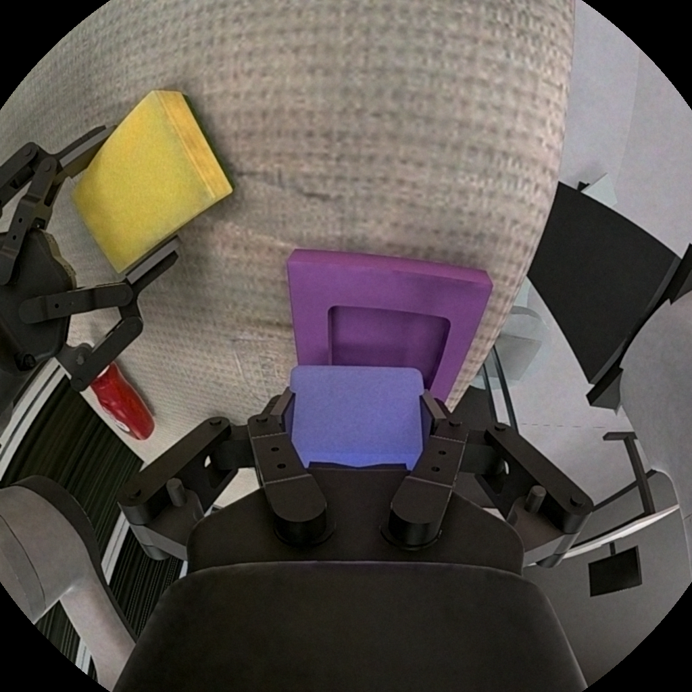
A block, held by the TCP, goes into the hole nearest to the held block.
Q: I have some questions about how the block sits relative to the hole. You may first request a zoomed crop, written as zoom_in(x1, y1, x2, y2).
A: zoom_in(210, 190, 490, 470)
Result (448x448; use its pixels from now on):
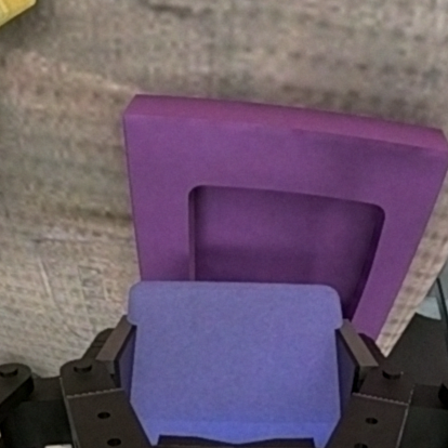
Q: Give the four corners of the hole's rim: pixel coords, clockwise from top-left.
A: x=187, y=180, x=393, y=205, x=348, y=331, x=190, y=312
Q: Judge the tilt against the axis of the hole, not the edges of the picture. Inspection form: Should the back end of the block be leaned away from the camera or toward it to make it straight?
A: The back end should be leaned 18° toward the camera.
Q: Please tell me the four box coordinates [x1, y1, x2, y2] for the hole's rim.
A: [187, 180, 393, 331]
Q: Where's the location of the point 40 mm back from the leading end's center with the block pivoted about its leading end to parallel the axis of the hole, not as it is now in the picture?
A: x=219, y=408
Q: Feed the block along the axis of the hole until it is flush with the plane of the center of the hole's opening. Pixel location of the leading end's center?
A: x=239, y=283
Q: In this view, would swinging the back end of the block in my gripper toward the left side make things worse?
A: No
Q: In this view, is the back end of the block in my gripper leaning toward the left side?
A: No
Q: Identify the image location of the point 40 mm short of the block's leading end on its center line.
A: x=231, y=420
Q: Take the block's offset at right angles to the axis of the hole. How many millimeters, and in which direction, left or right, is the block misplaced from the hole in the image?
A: 15.7 mm, left
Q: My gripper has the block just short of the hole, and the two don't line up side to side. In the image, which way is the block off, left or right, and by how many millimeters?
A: Left, 15.7 mm
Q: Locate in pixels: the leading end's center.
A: x=233, y=317
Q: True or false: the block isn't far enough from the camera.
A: False
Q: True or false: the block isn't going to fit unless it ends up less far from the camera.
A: True
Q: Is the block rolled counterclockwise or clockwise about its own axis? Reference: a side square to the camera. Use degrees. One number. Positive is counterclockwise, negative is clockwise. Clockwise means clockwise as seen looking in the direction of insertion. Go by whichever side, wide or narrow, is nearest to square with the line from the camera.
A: -1
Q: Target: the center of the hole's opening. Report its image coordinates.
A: x=280, y=266
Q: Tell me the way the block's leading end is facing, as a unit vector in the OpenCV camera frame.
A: [0.04, -0.87, 0.49]
